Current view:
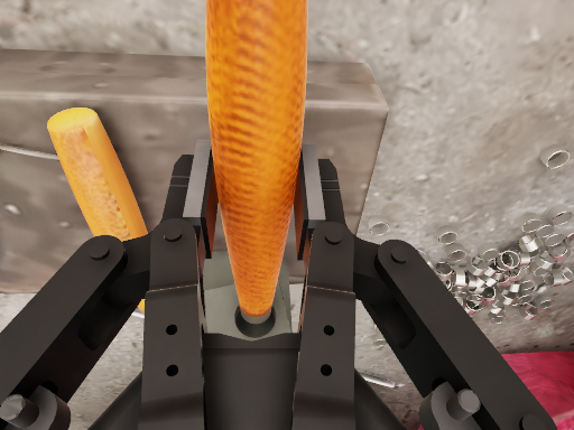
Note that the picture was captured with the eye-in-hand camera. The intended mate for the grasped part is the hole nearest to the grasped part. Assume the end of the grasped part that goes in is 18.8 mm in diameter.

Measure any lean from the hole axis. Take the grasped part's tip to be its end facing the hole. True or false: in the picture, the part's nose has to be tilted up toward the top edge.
True
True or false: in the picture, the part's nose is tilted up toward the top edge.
False
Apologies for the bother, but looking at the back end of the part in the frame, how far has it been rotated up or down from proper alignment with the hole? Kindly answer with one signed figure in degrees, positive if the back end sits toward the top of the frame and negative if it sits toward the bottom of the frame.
+12°
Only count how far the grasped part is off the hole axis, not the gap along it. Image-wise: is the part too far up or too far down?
Too far up
